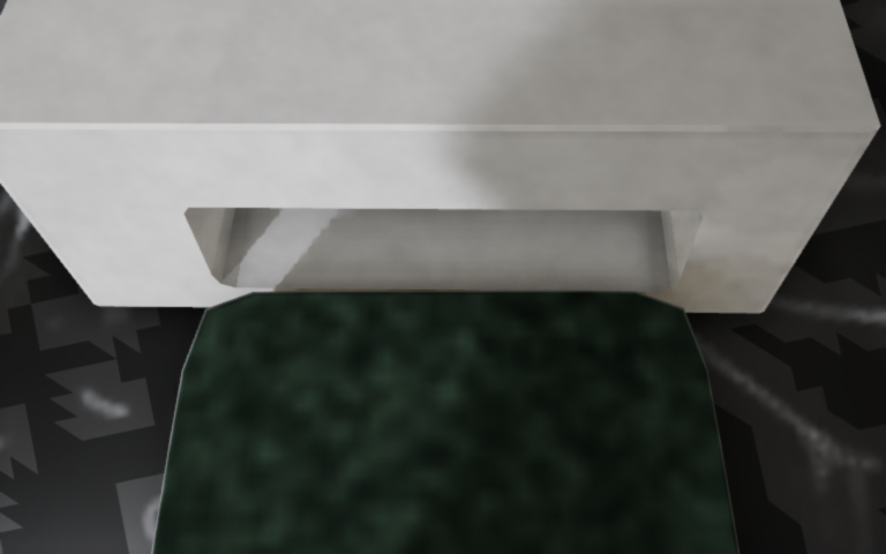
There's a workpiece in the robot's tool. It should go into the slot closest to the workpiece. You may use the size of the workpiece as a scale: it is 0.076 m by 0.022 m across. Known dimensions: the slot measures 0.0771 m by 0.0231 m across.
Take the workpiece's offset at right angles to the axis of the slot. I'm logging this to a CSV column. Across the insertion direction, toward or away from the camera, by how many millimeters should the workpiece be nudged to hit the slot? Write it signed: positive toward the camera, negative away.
7.6
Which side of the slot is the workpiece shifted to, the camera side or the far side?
The far side, 7.6 mm.
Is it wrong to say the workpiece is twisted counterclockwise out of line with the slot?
Yes
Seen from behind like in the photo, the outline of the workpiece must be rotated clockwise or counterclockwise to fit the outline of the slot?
counterclockwise
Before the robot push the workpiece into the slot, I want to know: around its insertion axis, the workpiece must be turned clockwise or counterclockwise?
Counterclockwise
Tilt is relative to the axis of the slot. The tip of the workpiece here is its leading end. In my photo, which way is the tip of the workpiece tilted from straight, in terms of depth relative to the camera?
Toward the camera
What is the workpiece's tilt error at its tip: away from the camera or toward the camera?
The tip is off by 2° toward the camera.
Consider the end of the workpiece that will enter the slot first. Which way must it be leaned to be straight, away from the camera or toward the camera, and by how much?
Away from the camera, 2°
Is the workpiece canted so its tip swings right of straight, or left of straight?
Left
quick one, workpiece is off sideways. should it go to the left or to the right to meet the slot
to the left
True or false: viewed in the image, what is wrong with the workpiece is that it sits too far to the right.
True
